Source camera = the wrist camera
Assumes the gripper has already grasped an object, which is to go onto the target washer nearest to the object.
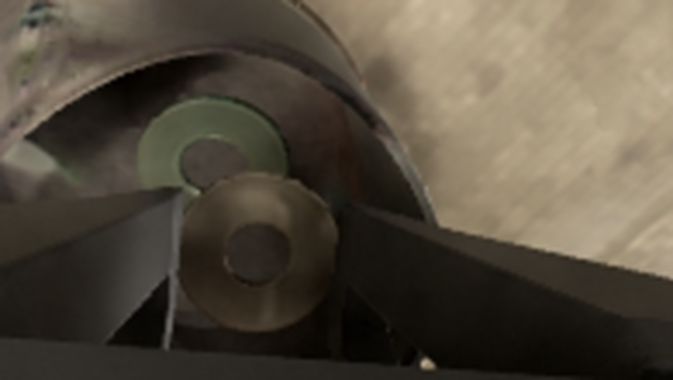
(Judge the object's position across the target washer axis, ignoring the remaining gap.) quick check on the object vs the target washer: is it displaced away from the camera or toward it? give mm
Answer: toward the camera, 3 mm

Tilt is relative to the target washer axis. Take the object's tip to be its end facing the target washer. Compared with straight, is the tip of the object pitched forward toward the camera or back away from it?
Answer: The tip is pitched back away from the camera.

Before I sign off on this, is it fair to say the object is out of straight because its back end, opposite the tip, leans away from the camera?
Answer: No

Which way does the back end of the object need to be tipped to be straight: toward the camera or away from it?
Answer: The back end needs to be tipped away from the camera.

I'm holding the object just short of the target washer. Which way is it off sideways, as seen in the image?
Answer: Right.

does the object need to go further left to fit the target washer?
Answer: yes

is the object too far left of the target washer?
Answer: no
